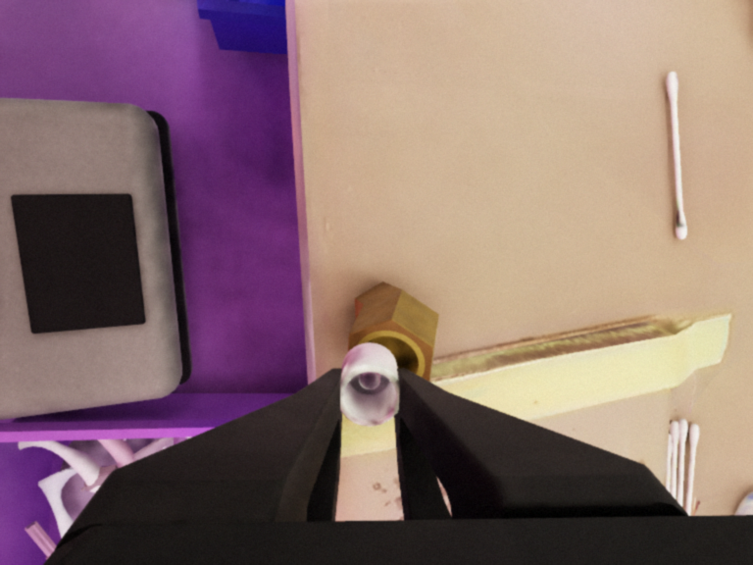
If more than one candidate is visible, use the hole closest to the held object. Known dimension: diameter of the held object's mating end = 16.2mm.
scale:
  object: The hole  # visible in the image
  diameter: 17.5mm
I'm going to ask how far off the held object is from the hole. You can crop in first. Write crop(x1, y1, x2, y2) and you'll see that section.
crop(320, 300, 470, 450)
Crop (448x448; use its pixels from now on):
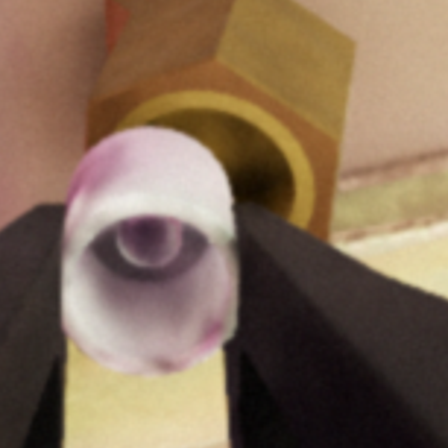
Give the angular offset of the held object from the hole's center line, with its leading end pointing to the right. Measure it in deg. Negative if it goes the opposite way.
-9
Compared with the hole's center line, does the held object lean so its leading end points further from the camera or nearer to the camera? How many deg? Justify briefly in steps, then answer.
Leading end at (148, 203)
10 mm back along its center line: (149, 249)
If it were straight, that would be at (124, 267)
The difference has a component of 22.7 px nearer to the camera
At about 8.85 px/mm, that's 22.7 / 8.85 = 2.6 mm
Its rear end leans asin(2.6 / 10) = 15° that way, so its leading end points further from the camera
=> Further, 15 degrees
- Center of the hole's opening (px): (207, 184)
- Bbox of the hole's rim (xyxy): [121, 107, 295, 257]
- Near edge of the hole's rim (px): (232, 113)
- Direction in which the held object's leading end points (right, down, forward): [-0.02, -0.21, 0.98]
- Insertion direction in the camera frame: [0.20, -0.40, 0.89]
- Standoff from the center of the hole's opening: 4.4 mm
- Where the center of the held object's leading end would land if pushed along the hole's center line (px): (158, 177)
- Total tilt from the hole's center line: 18 degrees
